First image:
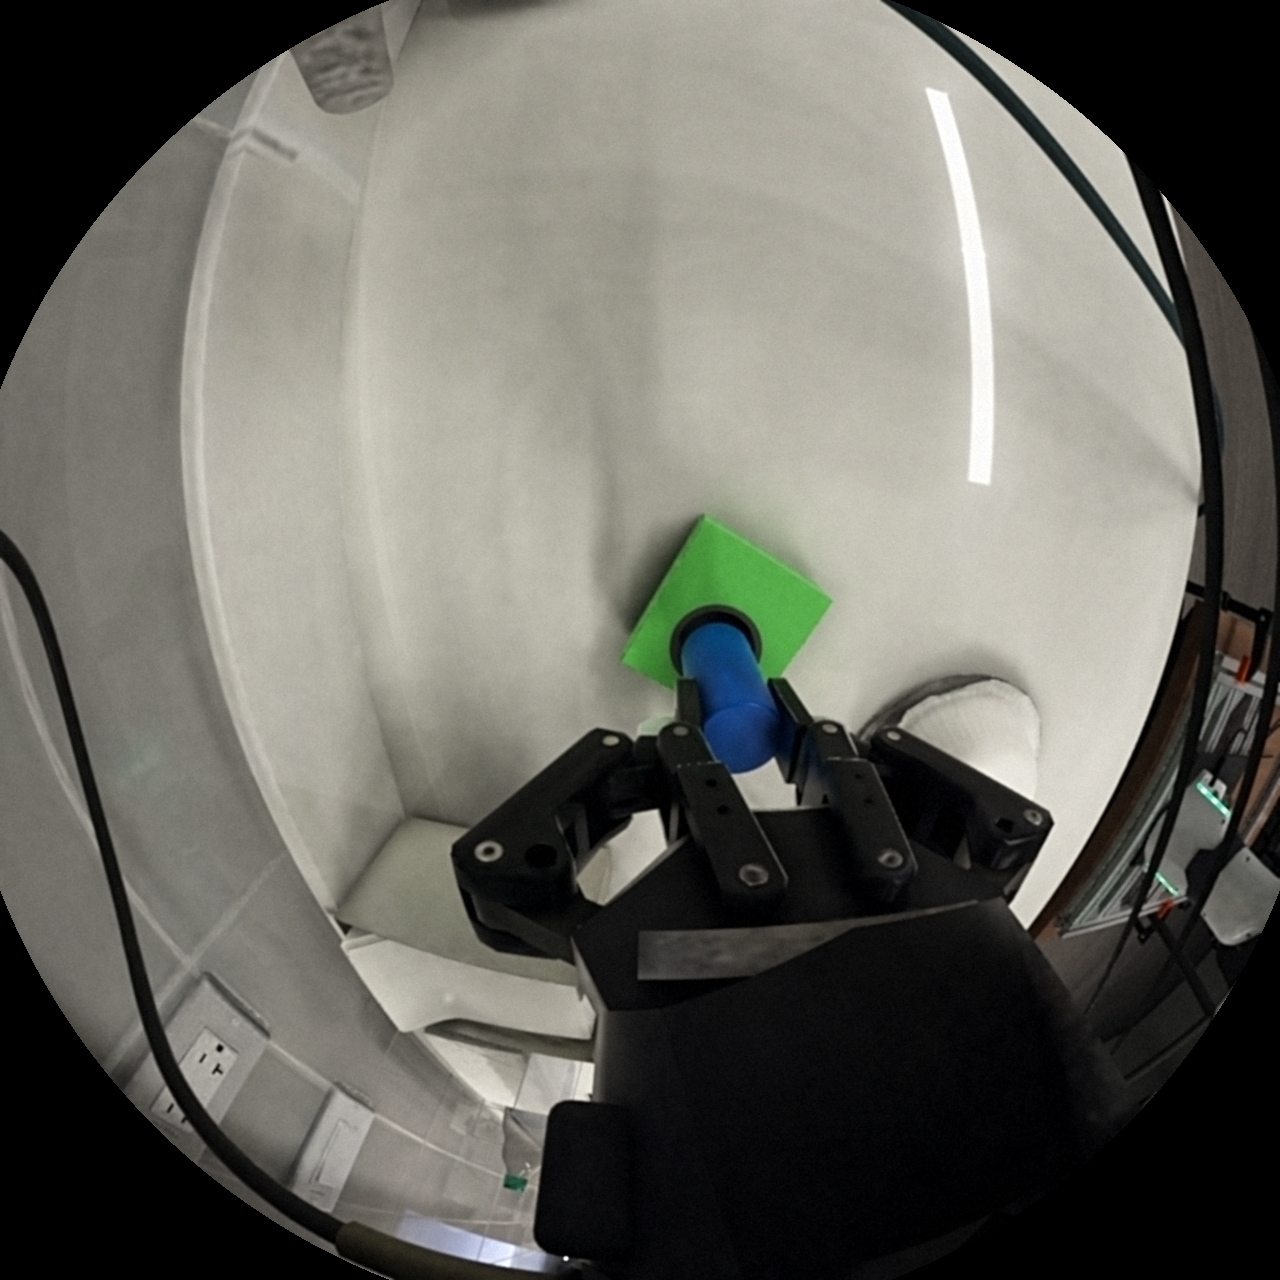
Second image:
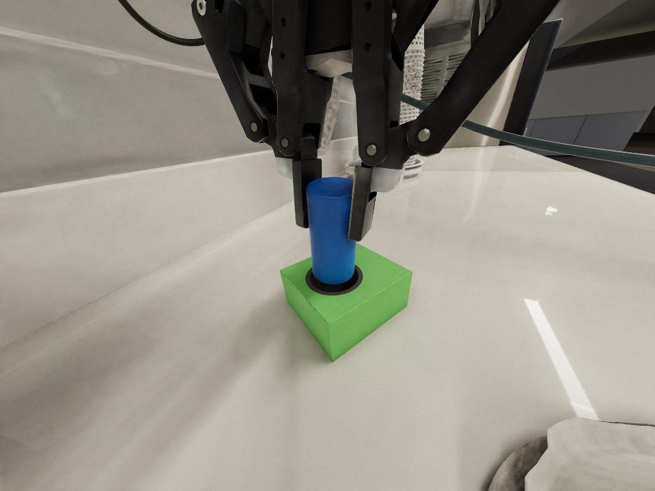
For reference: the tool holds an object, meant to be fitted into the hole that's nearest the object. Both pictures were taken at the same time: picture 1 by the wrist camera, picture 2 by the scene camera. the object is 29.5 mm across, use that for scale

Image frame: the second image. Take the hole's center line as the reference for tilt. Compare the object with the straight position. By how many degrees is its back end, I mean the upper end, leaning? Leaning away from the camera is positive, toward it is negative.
-8°
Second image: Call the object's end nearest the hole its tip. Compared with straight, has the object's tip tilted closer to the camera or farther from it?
Farther from the camera.
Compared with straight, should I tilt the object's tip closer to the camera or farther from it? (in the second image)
Closer to the camera.
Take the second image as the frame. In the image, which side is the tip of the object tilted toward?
Left
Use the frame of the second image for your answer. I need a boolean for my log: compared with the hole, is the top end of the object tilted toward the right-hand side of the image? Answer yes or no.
yes
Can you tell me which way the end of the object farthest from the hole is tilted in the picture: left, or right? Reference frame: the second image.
Right
